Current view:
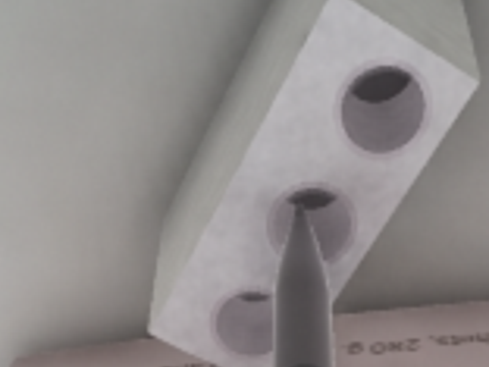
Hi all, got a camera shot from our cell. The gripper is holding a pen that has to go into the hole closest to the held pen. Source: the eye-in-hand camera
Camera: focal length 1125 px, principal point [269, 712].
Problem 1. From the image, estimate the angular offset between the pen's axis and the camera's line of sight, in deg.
32°
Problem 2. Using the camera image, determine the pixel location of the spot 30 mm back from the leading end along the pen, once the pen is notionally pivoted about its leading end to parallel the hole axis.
[300, 317]
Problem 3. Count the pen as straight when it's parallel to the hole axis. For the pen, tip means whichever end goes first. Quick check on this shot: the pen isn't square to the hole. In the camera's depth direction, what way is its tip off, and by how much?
Toward the camera, 5°
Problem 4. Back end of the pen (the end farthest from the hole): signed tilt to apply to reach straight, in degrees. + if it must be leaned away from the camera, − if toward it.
-5°
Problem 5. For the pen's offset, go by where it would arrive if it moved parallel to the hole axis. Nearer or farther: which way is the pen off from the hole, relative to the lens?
Nearer
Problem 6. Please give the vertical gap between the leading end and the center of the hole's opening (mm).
0 mm
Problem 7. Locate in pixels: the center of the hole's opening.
[312, 226]
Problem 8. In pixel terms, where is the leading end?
[299, 205]
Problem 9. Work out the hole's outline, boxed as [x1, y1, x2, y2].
[273, 188, 350, 262]
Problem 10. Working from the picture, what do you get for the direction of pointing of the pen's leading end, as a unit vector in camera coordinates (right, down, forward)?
[0.01, -0.83, 0.56]
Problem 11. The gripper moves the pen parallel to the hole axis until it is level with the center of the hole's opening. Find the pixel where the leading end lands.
[299, 205]
